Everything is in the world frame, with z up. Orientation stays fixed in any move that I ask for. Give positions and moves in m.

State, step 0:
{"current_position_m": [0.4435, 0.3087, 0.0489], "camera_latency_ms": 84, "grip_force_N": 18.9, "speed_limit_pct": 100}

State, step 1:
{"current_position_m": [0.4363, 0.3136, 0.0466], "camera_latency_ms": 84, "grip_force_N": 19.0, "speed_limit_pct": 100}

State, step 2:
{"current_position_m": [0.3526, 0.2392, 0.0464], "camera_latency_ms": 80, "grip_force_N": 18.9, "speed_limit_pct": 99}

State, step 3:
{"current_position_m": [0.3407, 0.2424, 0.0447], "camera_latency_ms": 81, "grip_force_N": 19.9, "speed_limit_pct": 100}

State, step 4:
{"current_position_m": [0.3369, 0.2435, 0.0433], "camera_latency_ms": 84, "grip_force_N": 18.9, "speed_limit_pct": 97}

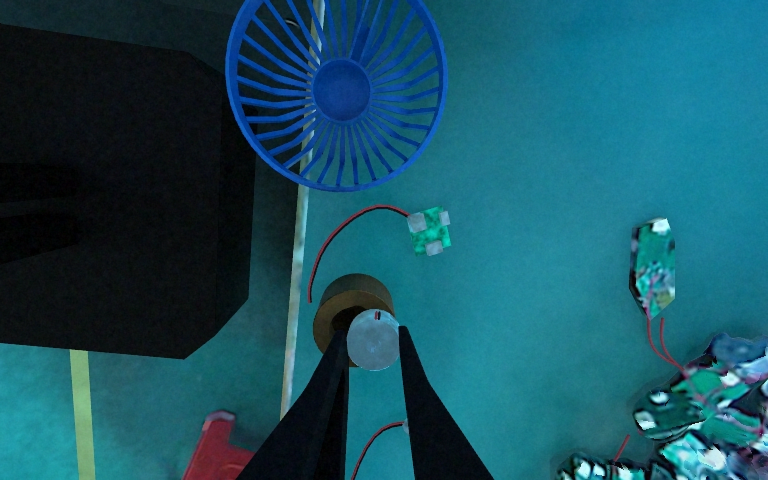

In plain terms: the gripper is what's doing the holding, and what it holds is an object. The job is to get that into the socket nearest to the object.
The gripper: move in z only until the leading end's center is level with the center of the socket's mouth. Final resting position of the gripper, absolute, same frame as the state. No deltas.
[0.3369, 0.2435, 0.0371]
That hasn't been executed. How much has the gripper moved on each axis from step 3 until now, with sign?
[-0.0038, 0.0011, -0.0014]
